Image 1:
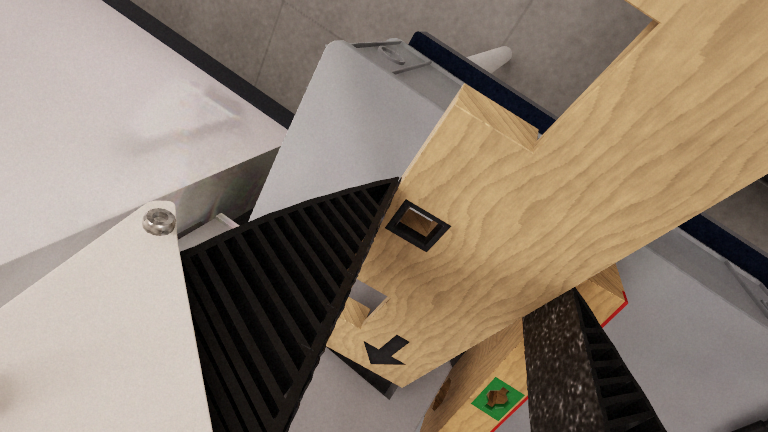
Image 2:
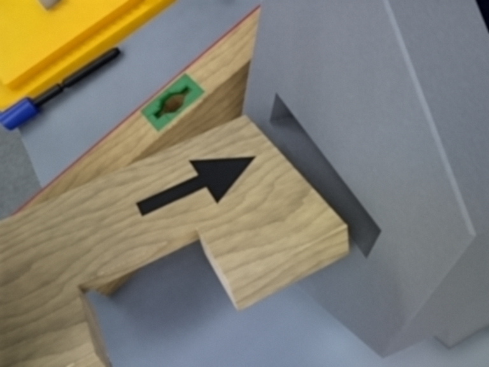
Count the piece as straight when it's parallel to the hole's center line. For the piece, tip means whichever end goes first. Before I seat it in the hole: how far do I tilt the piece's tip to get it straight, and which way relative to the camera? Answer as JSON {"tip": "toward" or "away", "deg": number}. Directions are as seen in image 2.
{"tip": "away", "deg": 10}
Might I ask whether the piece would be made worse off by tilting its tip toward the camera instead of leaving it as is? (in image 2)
Yes
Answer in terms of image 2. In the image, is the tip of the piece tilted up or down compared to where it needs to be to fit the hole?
up
